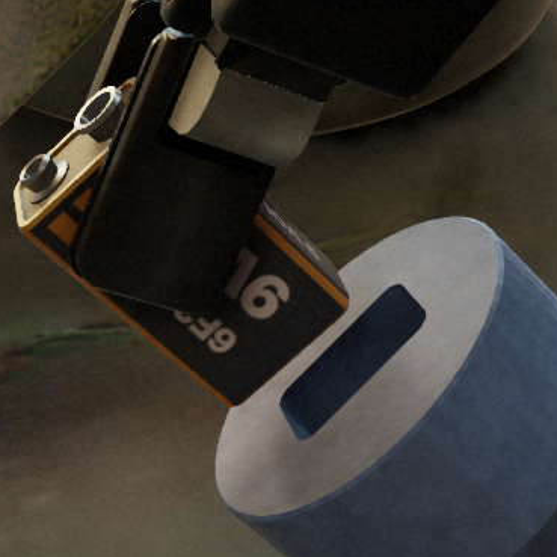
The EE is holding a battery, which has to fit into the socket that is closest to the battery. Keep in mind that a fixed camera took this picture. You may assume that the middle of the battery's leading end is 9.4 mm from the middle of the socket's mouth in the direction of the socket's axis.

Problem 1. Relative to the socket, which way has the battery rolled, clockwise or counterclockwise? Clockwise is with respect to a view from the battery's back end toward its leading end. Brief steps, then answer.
Across its leading end, its midline runs from [221, 388] to [343, 280]
Matched to the socket, that would run from [223, 392] to [340, 276]
So it's rolled about 7° clockwise
=> clockwise
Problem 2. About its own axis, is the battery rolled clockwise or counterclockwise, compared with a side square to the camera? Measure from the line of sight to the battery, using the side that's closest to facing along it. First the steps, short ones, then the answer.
Across its leading end, its midline runs from [221, 388] to [343, 280]
Square to the camera, that would run from [226, 396] to [337, 273]
So it's rolled about 13° clockwise
=> clockwise
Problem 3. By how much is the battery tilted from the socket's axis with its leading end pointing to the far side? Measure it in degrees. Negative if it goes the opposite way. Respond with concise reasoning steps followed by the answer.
Leading end at [281, 334]
30 mm back along its center line: [150, 216]
If it were straight, that would be at [145, 210]
The difference has a component of 6.2 px to the near side
At about 1.97 px/mm, that's 6.2 / 1.97 = 3.1 mm
Its back end leans asin(3.1 / 30) = 6° that way, so its leading end points to the far side
=> 6
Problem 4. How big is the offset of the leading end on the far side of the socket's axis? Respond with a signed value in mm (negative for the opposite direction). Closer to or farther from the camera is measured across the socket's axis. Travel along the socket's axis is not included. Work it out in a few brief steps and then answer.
Leading end at [281, 334], socket at [350, 360]
Gap along the axis ≈ 9.4 mm
Pushed straight in, it lands at [321, 371]
Its miss has a component of 13.6 px to the far side
Scale that way ≈ 2.72 px/mm
Offset = 13.6 / 2.72 = 5.0 mm
=> 5.0
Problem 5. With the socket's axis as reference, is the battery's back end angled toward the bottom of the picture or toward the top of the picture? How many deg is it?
0°
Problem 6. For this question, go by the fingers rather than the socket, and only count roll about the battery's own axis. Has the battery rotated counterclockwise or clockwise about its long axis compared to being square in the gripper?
clockwise
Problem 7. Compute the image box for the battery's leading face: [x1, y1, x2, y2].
[212, 256, 356, 416]
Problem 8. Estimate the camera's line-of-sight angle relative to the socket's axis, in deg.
64°
